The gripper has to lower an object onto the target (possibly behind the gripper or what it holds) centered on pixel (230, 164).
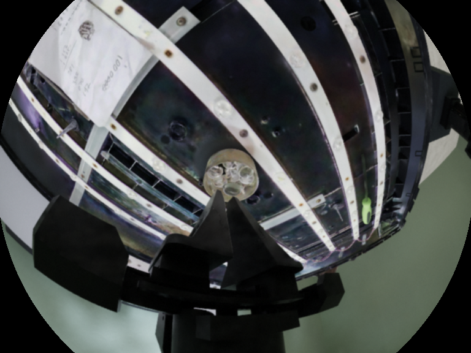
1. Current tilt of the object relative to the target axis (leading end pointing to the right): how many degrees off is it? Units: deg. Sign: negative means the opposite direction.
7.6

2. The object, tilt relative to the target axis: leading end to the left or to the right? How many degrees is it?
Right, 7.6 degrees

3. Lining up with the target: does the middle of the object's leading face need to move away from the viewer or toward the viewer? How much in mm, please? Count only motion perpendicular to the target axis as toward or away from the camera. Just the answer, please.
0 mm

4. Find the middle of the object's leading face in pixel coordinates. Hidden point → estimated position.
(232, 188)

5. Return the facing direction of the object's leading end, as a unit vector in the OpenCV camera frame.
[0.10, -0.79, 0.60]

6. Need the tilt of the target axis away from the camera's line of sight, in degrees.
36.6 degrees

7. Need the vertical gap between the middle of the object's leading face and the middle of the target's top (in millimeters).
32 mm

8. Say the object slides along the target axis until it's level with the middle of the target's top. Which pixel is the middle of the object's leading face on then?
(231, 164)

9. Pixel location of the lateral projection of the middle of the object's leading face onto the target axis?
(231, 188)
